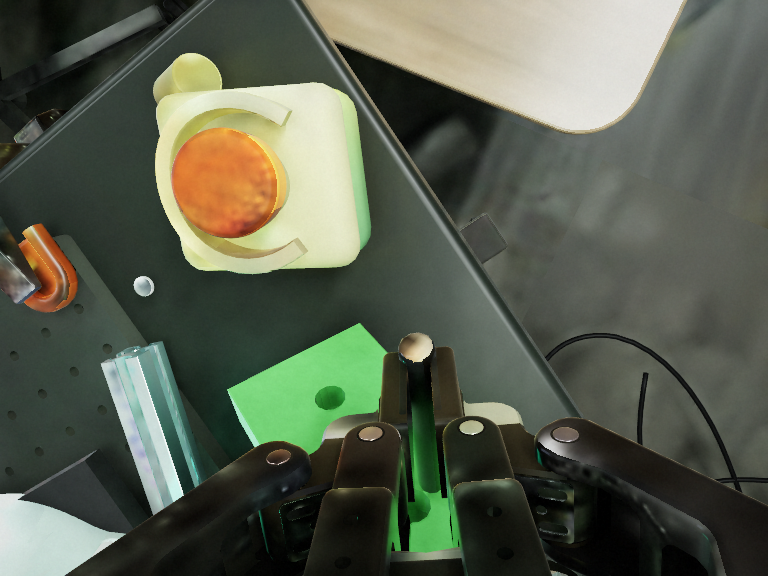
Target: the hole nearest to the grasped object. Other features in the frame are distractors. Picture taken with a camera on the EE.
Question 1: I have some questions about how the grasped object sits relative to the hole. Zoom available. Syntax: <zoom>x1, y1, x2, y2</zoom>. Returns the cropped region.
<zoom>360, 410, 500, 550</zoom>
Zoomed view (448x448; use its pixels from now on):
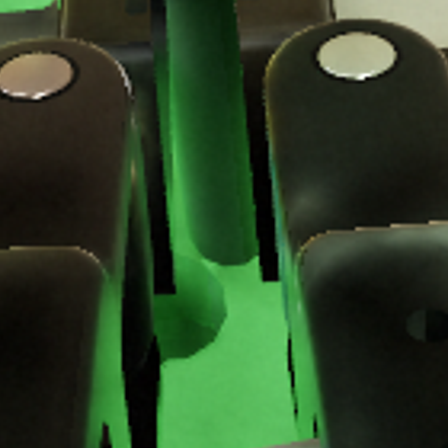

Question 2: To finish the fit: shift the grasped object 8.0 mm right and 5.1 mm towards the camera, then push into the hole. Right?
Not yet. That move goes the wrong way. Swing the grasped object's rear end 11 degrees away from the camera, pivoting on its leading end. Move the grasped object 8.0 mm left and 5.1 mm towards the camera. Then push it straight in.
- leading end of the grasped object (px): (229, 231)
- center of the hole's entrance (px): (167, 306)
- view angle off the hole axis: 31 degrees
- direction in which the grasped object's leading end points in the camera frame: [0.11, 0.62, 0.77]
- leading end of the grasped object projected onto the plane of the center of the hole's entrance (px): (232, 258)
